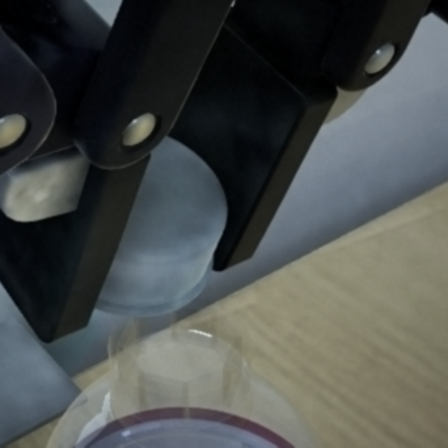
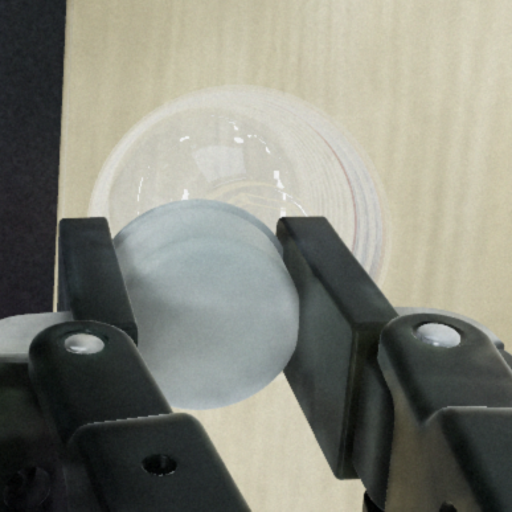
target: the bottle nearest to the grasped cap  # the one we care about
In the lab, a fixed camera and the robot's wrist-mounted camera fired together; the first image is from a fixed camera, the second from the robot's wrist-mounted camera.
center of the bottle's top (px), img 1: (178,341)
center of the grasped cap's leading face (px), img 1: (119,239)
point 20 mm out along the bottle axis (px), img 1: (175,253)
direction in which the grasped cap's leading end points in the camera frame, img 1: [-0.18, 0.70, 0.69]
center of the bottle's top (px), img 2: (257,258)
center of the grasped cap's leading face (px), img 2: (191,290)
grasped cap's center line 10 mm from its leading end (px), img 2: (203,322)
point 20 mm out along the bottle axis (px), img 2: (269,271)
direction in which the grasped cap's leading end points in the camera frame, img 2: [-0.02, -0.37, 0.93]
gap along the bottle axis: 30.2 mm
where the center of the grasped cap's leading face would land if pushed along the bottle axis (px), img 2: (184,268)
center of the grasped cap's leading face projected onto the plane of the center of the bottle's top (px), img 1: (130,379)

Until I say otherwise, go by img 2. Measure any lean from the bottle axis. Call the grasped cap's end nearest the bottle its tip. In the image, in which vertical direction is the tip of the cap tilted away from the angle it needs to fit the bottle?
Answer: Up

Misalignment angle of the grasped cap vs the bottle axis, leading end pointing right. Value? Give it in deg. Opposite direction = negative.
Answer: -8

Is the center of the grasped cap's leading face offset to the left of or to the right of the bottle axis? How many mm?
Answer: left, 12.3 mm

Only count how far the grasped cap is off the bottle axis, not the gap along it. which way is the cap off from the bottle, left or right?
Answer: left

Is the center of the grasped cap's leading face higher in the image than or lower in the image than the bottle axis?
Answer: lower

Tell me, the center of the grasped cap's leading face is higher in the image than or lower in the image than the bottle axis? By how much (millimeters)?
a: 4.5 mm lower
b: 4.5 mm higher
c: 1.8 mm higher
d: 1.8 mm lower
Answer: d
